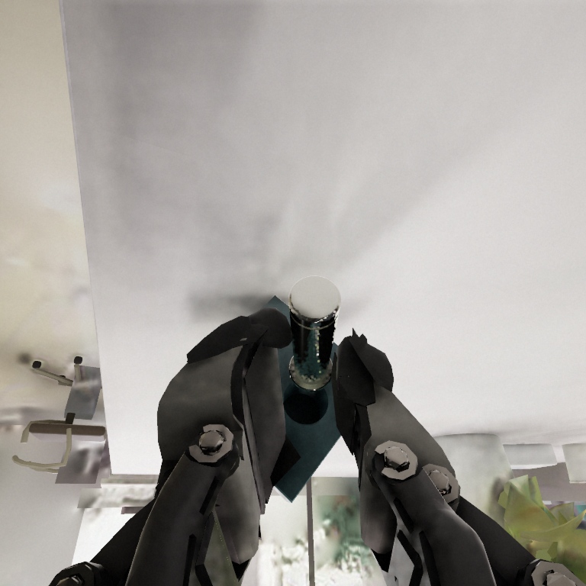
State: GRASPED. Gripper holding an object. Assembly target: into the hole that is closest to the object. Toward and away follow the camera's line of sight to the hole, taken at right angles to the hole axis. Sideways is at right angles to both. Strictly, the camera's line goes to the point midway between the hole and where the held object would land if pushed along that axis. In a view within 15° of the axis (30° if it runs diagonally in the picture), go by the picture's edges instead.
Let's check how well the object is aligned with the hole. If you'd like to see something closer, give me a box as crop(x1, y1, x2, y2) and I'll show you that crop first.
crop(210, 290, 370, 450)
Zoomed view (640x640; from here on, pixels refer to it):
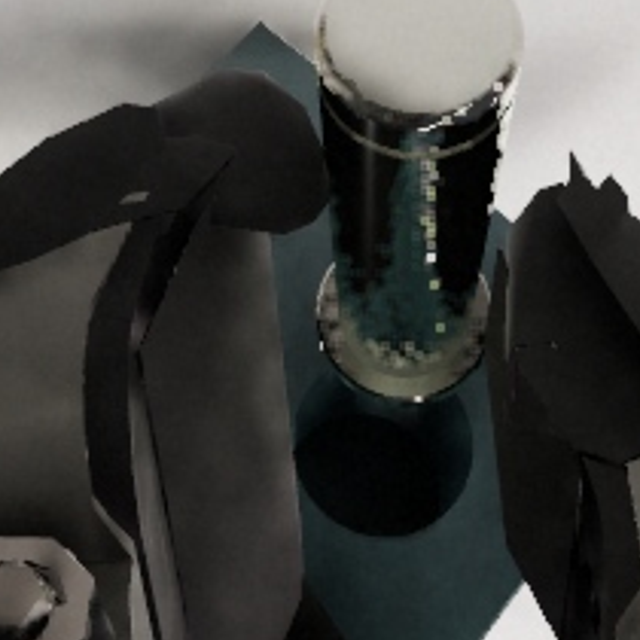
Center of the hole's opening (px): (382, 441)
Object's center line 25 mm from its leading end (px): (408, 228)
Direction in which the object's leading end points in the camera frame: [0.03, 0.47, 0.88]
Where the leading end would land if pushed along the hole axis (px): (384, 372)
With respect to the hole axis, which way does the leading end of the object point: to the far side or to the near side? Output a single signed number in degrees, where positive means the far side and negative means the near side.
+3
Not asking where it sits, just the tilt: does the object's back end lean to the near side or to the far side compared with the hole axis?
Near side
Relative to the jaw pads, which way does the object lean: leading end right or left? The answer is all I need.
Left
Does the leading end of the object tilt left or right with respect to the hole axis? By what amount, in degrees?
Right, 5°
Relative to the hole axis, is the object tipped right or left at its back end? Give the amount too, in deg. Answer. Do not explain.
Left, 5°
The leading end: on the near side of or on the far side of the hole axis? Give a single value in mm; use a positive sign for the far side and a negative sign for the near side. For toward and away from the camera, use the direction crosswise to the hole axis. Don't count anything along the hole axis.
+6.5
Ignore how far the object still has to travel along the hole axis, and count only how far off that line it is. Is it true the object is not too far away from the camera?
No
